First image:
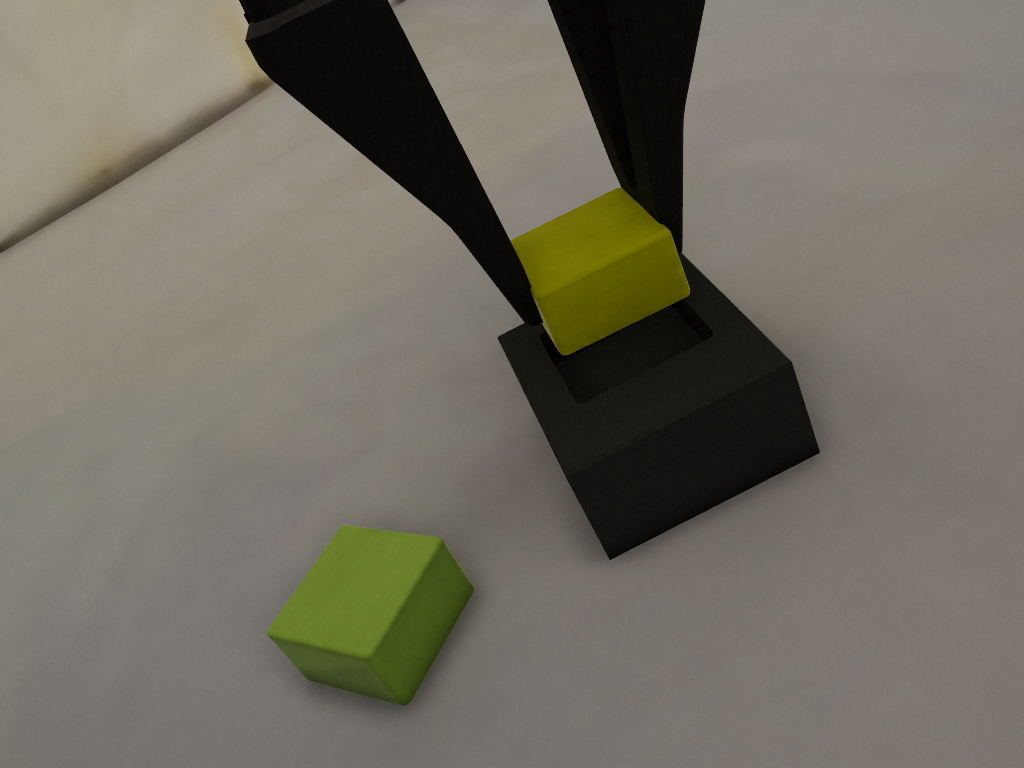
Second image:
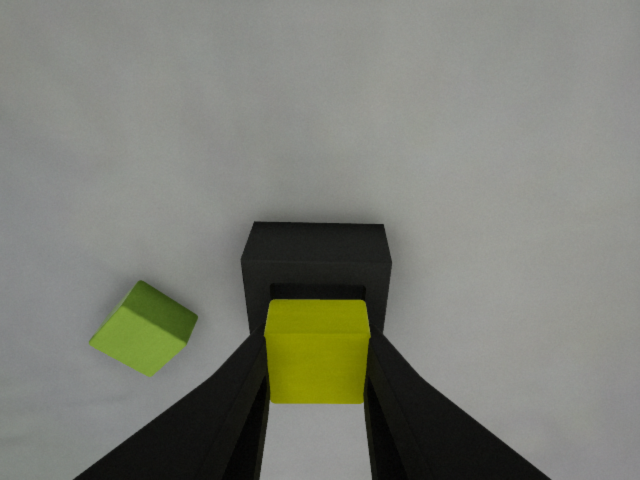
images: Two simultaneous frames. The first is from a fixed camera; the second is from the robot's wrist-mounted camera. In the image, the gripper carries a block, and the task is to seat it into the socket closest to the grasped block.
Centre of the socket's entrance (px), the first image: [621, 335]
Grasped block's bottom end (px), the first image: [605, 298]
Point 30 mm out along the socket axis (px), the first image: [569, 214]
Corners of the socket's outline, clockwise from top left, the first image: [537, 335], [659, 272], [716, 334], [578, 405]
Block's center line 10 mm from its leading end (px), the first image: [589, 257]
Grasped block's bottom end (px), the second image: [317, 333]
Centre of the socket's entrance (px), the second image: [317, 319]
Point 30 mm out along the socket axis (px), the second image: [313, 399]
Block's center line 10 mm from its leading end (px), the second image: [317, 358]
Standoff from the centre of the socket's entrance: 8.3 mm
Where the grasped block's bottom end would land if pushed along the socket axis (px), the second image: [318, 314]
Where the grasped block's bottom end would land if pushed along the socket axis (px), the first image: [619, 329]

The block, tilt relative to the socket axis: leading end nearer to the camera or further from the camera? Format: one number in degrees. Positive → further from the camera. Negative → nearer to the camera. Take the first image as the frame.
-1

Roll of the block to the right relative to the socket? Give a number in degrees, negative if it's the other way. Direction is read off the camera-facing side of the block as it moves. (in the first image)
0

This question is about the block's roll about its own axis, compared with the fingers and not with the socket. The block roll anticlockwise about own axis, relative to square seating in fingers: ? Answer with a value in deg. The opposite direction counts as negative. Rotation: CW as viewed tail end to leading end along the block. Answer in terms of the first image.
0

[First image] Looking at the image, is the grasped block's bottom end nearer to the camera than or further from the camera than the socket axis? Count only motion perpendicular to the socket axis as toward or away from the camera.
Further

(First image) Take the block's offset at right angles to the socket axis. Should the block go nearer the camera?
Yes
